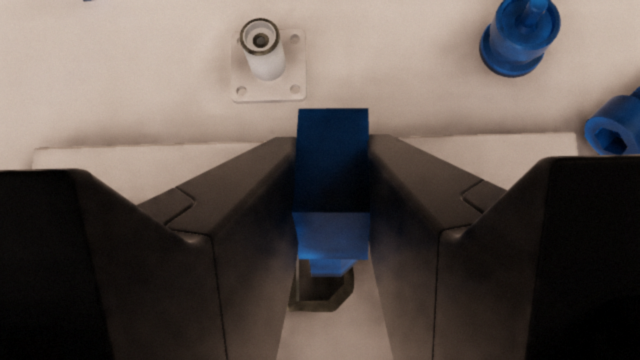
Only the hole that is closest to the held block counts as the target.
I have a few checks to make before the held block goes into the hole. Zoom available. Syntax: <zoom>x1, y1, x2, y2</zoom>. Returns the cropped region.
<zoom>190, 90, 460, 360</zoom>
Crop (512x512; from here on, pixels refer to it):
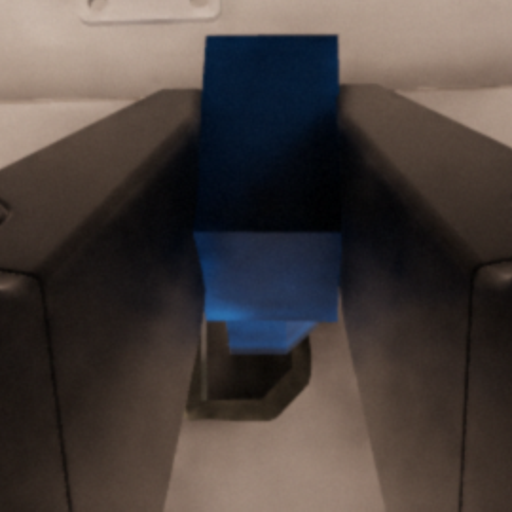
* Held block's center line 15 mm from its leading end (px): (272, 195)
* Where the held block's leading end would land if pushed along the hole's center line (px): (277, 284)
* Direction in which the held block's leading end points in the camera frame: [0.05, 0.57, 0.82]
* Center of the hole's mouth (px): (245, 312)
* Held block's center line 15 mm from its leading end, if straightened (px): (273, 255)
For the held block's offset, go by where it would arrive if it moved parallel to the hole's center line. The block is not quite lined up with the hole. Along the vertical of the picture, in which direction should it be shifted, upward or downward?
Downward
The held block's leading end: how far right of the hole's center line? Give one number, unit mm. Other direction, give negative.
3
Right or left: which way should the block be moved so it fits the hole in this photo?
left
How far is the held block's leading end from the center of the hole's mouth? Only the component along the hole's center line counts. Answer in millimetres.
Unclear from nearly end-on: probably 0 to 12 mm. A side view would help.
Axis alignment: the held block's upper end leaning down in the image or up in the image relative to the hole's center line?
Up
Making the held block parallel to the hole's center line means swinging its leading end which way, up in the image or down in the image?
Up
